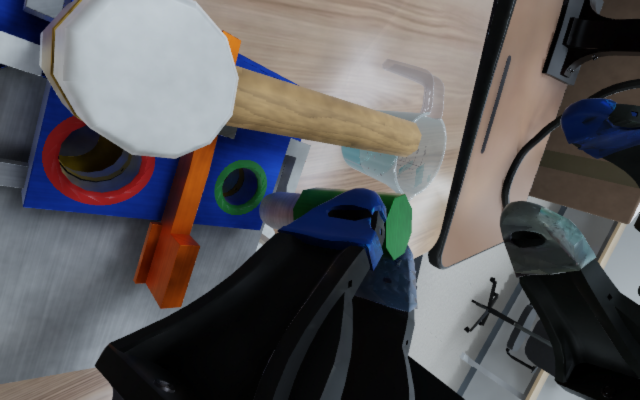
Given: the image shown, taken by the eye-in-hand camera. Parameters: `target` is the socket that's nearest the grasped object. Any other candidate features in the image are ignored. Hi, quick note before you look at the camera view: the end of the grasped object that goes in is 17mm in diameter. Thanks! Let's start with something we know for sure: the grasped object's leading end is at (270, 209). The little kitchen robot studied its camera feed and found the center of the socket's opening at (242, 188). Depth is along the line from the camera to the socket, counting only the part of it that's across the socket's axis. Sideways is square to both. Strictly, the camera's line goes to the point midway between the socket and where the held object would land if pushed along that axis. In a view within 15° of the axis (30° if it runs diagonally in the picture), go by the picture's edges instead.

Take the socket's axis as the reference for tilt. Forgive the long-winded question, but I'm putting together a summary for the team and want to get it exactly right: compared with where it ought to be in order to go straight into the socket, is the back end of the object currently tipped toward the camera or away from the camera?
Away
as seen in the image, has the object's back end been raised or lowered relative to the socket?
it's been raised.
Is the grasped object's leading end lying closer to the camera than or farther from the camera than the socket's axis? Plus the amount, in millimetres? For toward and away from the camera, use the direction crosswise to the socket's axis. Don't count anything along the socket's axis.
farther, 10.7 mm
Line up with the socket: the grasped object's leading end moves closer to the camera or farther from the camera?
closer
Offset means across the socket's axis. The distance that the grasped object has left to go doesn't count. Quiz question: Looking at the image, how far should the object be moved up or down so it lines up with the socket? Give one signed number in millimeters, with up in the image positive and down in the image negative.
+1.5 mm
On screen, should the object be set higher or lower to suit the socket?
higher
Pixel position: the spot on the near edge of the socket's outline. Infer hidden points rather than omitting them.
(225, 177)
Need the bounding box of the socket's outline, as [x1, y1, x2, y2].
[222, 167, 260, 207]
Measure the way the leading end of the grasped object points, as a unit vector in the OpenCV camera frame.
[-0.80, -0.08, 0.59]
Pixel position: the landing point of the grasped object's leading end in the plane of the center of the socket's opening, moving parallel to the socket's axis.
(256, 200)
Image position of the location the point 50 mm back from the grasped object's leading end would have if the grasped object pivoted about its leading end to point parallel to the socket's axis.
(346, 257)
